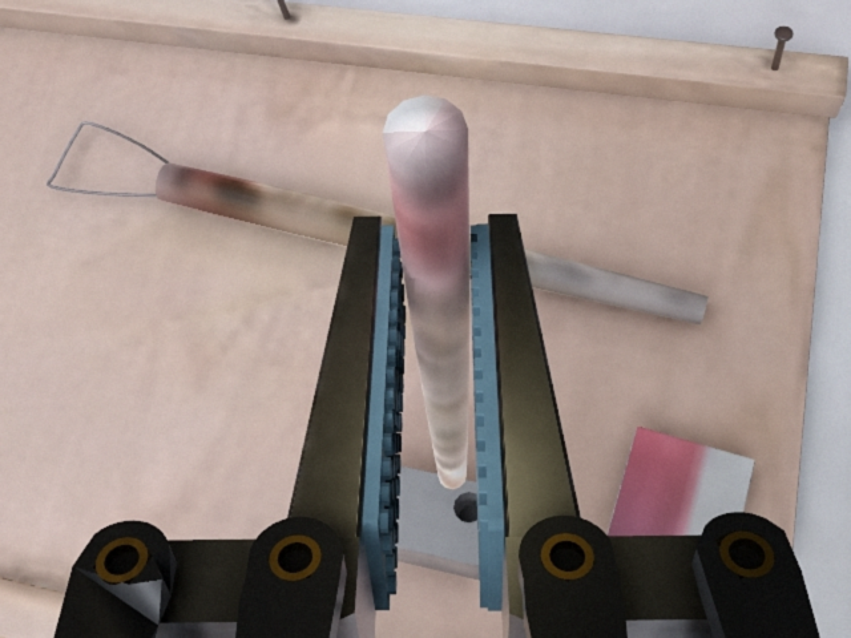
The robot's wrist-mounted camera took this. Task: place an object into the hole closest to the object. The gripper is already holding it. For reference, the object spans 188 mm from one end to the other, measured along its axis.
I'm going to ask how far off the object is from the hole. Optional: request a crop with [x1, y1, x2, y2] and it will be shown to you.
[360, 420, 500, 560]
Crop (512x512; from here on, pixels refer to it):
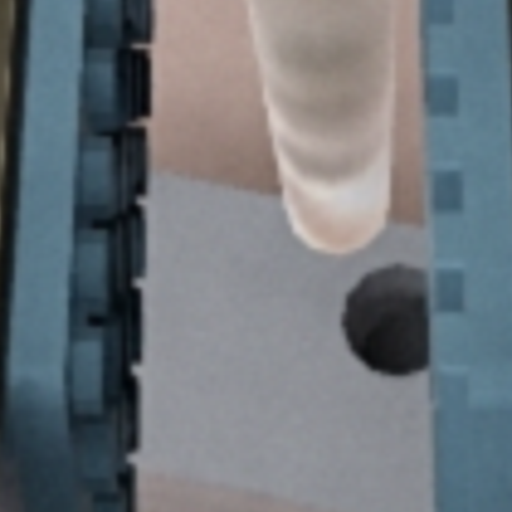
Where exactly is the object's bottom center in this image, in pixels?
(337, 203)
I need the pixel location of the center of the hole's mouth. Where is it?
(398, 320)
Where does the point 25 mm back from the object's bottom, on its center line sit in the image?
(331, 125)
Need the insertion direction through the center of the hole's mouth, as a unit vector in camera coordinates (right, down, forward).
[0.12, 0.39, 0.91]
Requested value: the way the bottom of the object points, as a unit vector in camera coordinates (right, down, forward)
[0.04, 0.38, 0.92]
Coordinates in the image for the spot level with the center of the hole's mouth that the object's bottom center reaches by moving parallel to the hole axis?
(371, 297)
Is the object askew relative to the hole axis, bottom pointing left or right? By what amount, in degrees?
4° left
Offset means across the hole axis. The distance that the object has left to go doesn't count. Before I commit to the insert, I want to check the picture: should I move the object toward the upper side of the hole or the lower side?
Move it toward the lower side in the picture.
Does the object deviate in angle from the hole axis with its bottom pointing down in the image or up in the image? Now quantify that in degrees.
1° up
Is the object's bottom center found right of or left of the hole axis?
Left
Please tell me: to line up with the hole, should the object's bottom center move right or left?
Right
